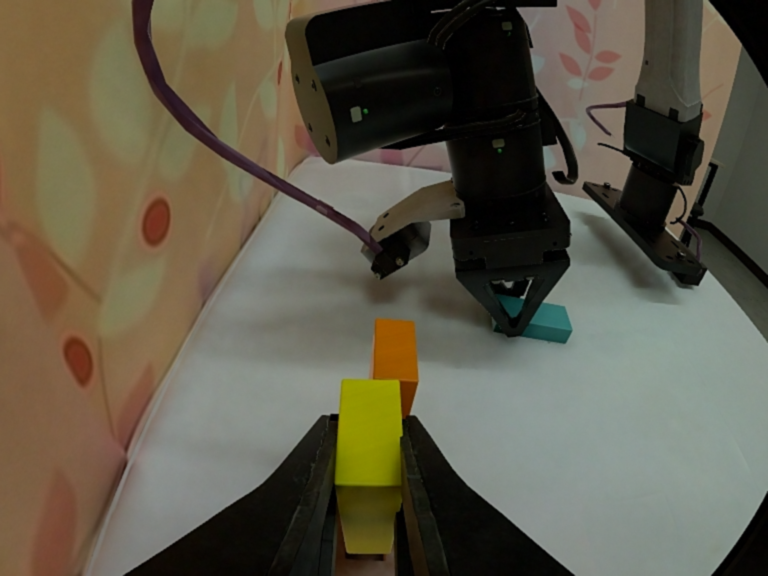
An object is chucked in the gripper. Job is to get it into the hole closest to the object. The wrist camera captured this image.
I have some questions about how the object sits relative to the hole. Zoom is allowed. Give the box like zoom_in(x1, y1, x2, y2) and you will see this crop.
zoom_in(240, 316, 500, 576)
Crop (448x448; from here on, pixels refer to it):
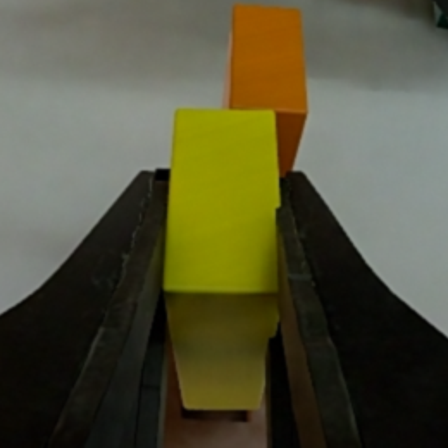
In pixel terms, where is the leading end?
[221, 344]
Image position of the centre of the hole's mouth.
[218, 360]
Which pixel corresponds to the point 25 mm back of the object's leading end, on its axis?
[222, 296]
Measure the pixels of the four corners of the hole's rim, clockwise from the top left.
[188, 300], [253, 304], [252, 422], [180, 418]
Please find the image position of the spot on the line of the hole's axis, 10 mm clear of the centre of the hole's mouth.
[222, 346]
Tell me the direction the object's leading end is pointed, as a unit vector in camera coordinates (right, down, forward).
[-0.04, 0.81, 0.59]
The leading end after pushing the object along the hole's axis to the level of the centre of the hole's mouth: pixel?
[215, 370]
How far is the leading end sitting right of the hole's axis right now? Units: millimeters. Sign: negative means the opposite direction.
-0.2
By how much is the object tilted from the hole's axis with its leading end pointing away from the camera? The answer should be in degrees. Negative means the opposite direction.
0
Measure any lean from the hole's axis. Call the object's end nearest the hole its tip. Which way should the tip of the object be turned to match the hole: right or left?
Left
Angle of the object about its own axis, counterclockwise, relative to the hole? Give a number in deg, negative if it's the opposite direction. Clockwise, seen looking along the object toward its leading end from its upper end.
+2
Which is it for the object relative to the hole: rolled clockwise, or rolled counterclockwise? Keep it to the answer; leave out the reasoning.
Counterclockwise
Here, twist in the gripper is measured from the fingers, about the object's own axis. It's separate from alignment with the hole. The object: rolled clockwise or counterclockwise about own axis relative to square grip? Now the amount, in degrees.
1° counterclockwise
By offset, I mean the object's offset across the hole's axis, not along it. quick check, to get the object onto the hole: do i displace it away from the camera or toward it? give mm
away from the camera, 2.6 mm
